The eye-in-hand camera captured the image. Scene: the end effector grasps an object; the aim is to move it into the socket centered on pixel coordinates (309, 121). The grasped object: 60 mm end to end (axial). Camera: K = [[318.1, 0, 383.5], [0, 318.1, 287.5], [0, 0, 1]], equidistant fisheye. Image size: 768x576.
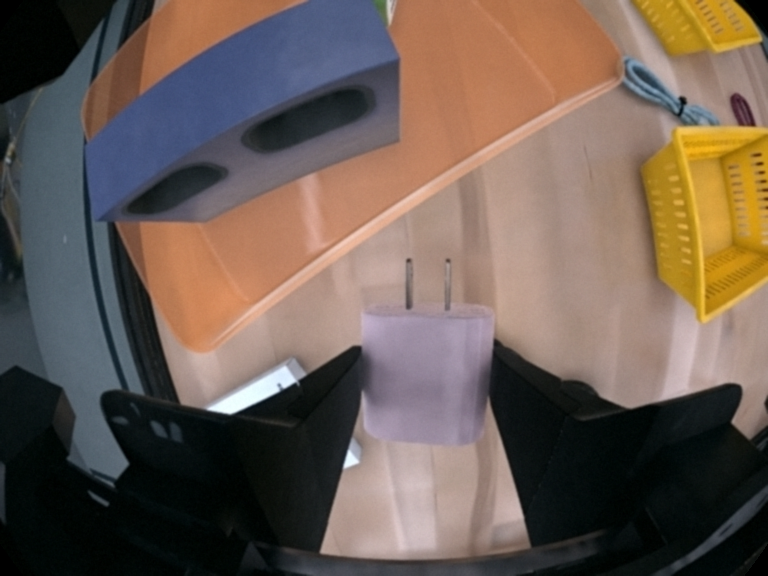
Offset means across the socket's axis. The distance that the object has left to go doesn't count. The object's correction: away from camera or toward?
Away from the camera.

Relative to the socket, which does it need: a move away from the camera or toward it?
away

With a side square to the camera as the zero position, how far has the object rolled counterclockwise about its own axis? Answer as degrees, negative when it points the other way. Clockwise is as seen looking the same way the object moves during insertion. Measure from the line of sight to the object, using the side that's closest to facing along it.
6

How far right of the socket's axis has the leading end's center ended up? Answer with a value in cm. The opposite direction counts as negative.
2.3

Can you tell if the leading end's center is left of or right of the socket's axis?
right

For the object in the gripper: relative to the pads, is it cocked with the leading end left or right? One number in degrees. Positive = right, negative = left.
0

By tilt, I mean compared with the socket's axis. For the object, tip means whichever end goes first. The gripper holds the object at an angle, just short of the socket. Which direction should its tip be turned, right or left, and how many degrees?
Left, 19 degrees

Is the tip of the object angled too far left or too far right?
Too far right

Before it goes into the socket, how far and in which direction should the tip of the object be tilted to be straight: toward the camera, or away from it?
3° toward the camera

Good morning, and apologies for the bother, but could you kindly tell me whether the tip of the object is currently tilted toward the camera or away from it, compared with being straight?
Away

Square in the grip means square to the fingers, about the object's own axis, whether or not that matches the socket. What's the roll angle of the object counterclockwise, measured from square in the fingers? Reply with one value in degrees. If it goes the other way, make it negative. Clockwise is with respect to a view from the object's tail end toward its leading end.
10

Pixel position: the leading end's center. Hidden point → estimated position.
(428, 258)

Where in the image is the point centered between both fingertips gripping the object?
(426, 364)

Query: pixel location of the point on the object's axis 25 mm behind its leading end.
(427, 333)

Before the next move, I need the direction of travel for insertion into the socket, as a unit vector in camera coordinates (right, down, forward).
[-0.32, -0.94, -0.14]

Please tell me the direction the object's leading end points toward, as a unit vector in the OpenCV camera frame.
[0.00, -1.00, -0.10]

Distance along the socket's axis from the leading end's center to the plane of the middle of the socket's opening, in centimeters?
6.1 cm

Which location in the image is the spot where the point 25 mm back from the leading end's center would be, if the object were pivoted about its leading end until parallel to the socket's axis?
(450, 328)

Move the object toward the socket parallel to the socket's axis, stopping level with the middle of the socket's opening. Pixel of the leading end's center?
(369, 91)
